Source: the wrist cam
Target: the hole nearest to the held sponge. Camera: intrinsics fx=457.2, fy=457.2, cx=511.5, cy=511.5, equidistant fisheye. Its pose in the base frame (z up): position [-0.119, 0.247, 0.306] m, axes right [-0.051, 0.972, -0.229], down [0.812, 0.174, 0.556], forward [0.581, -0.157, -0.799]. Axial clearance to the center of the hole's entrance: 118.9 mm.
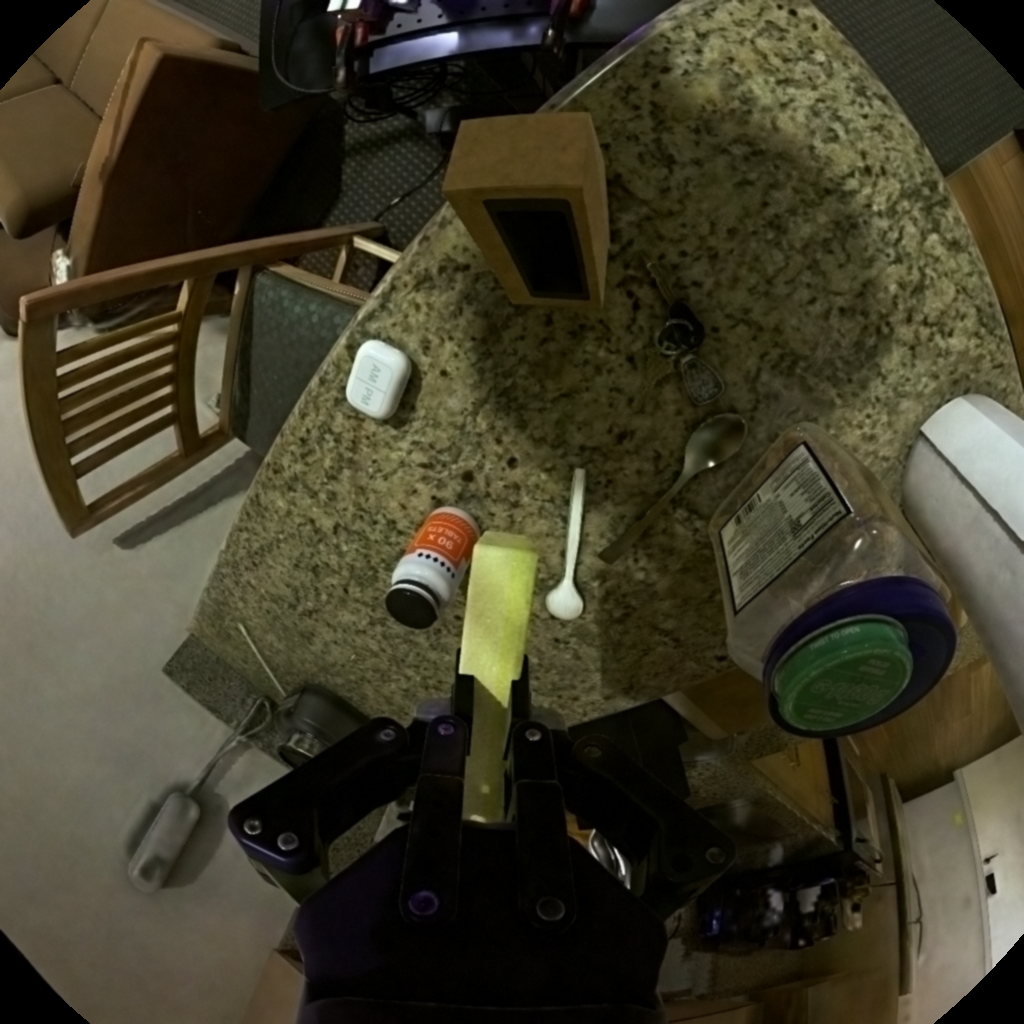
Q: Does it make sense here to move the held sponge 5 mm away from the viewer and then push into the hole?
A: Not yet. That move goes the wrong way. Twist the held sponge 14° anticlockwise, as seen from its back end. Move the held sponge 5 mm toward the viewer. Then push it straight in.
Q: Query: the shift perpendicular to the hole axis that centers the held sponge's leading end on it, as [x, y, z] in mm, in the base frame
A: [-2.6, 1.0, 4.0]
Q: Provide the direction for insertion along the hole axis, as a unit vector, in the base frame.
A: [-0.84, -0.03, -0.54]
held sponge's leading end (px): (507, 537)
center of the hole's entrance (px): (546, 257)
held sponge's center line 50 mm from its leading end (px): (493, 656)
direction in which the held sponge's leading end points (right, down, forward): [0.12, -0.99, -0.03]
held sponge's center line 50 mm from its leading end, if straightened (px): (491, 655)
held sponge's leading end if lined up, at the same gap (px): (508, 539)
